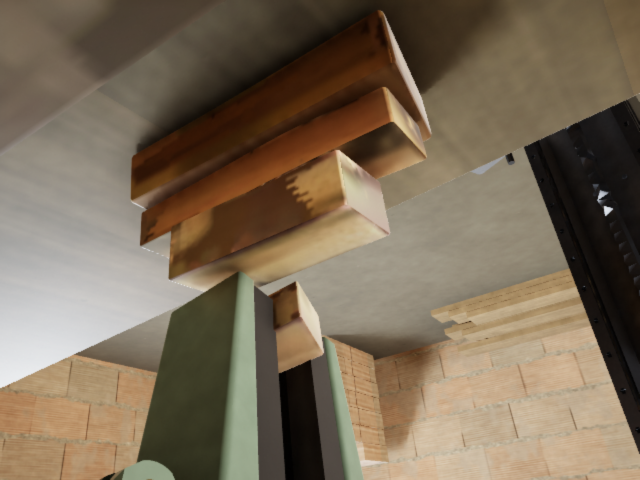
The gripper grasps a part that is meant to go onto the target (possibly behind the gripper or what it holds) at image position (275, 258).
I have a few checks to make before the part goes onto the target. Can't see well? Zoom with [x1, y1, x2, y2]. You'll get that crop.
[130, 140, 470, 480]
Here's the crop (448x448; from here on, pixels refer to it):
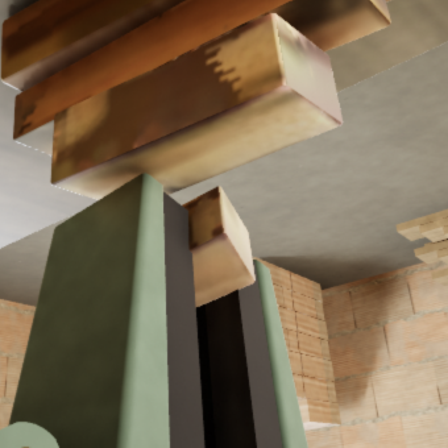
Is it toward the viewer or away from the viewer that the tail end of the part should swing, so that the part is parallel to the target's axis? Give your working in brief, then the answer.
If it were straight, the part would be seen about 68° from end-on
It's seen about 50° from end-on
Its tail end leans 68 - 50 = 18° toward the viewer, so its leading end points away from the viewer
=> away
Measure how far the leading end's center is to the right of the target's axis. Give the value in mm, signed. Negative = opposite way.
-0.9
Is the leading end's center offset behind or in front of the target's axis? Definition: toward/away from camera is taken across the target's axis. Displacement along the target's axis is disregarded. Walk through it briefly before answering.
Leading end at (190, 227), target at (191, 156)
Gap along the axis ≈ 3.9 mm
Pushed straight on, it lands at (189, 208)
Its miss has a component of 51.8 px away from the viewer
Scale that way ≈ 2.42 px/mm
Offset = 51.8 / 2.42 = 21.4 mm
=> behind
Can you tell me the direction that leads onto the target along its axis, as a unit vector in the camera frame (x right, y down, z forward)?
[-0.10, -0.86, 0.49]
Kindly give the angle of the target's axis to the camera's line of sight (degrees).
62
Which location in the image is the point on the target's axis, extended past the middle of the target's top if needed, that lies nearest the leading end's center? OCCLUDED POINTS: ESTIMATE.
(193, 177)
